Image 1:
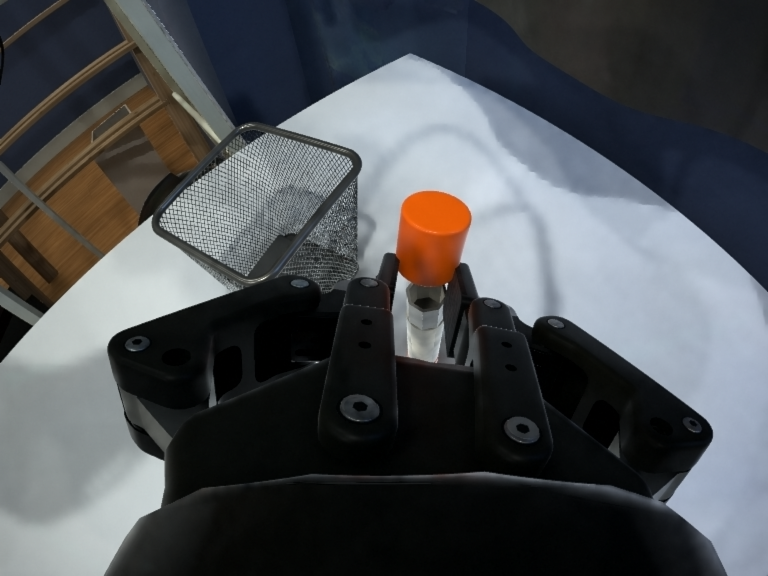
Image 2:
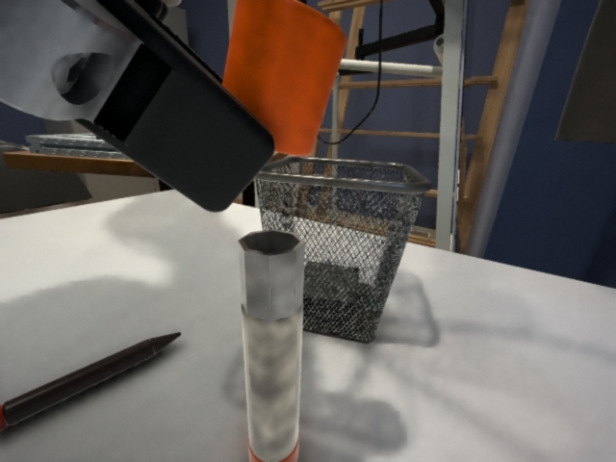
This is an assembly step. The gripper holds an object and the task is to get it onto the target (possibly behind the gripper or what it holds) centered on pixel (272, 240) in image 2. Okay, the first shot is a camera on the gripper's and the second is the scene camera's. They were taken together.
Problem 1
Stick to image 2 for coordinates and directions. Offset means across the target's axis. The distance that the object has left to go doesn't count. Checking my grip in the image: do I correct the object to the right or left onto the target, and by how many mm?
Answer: Right, 1.6 mm

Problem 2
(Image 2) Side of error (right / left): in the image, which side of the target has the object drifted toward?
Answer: Left

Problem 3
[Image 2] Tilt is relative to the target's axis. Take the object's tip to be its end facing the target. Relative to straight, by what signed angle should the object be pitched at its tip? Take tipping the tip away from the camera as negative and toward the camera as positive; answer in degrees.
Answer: +6°

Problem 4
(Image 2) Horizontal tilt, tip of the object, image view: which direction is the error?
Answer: Left

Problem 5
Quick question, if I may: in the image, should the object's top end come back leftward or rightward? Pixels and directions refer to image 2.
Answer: It should come back 15° leftward.

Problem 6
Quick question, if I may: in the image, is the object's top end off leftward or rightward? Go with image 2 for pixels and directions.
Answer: It is off 15° rightward.
